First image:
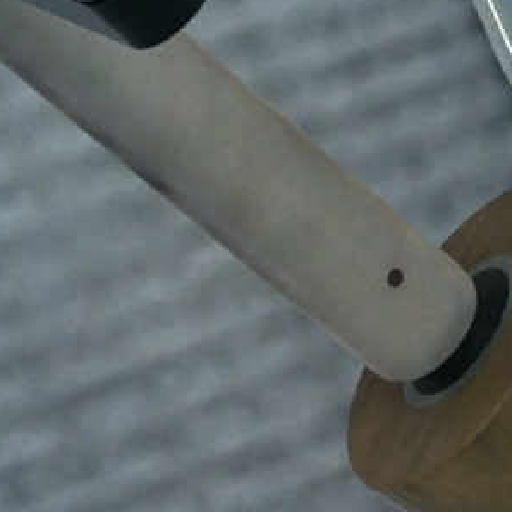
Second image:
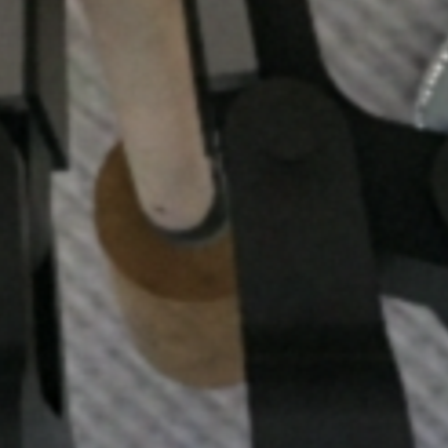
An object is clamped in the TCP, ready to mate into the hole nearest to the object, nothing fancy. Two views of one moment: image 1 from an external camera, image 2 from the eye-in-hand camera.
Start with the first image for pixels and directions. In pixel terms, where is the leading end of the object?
(435, 334)

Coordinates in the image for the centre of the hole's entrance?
(460, 331)

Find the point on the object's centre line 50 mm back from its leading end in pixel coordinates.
(134, 82)

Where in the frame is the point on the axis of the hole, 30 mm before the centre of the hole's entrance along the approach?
(258, 193)

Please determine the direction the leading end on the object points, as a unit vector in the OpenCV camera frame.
[0.66, 0.56, 0.49]

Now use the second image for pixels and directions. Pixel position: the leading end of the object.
(176, 193)

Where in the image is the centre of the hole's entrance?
(189, 199)

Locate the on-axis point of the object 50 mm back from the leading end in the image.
(154, 92)

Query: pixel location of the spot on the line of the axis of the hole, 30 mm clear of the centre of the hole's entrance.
(176, 120)

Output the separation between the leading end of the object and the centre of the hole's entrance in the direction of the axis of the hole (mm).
3.2 mm

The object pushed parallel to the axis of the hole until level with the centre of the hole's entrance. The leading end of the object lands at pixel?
(178, 201)

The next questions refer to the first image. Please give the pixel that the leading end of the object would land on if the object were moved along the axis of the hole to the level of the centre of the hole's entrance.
(456, 348)

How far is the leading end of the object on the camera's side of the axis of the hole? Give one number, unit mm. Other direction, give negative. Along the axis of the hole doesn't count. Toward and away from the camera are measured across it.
1.7

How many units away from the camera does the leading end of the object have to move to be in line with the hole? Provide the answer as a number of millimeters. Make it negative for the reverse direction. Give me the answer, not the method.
1.7

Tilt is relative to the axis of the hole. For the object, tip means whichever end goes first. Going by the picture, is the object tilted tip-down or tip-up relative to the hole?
tip-down

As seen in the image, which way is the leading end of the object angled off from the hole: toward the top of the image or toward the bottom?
bottom

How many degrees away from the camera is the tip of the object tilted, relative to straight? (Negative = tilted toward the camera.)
7°

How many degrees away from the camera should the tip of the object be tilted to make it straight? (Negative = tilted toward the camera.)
-7°

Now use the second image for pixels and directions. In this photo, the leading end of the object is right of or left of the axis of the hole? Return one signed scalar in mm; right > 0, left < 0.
-2.5
